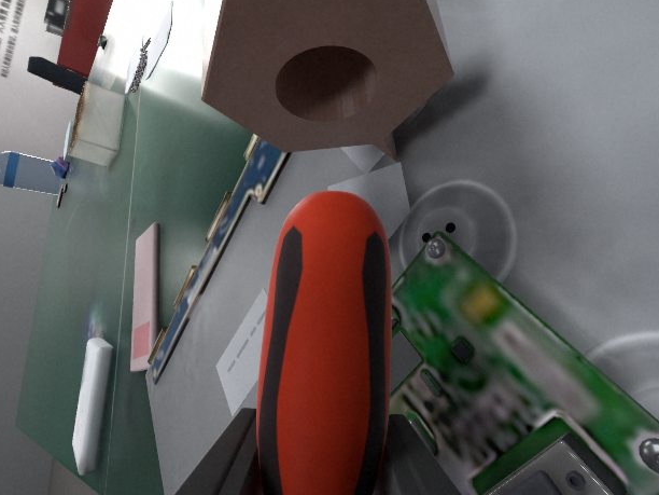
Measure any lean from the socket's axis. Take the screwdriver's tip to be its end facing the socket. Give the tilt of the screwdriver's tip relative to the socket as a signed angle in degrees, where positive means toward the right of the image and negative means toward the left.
+8.7°

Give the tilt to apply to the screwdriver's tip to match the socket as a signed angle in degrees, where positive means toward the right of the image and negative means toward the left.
-8.7°

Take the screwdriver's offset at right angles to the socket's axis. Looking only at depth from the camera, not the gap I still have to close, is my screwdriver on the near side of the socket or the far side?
It's on the near side.

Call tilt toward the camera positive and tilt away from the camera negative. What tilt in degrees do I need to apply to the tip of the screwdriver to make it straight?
-4.8°

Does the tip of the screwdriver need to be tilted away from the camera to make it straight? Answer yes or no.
yes
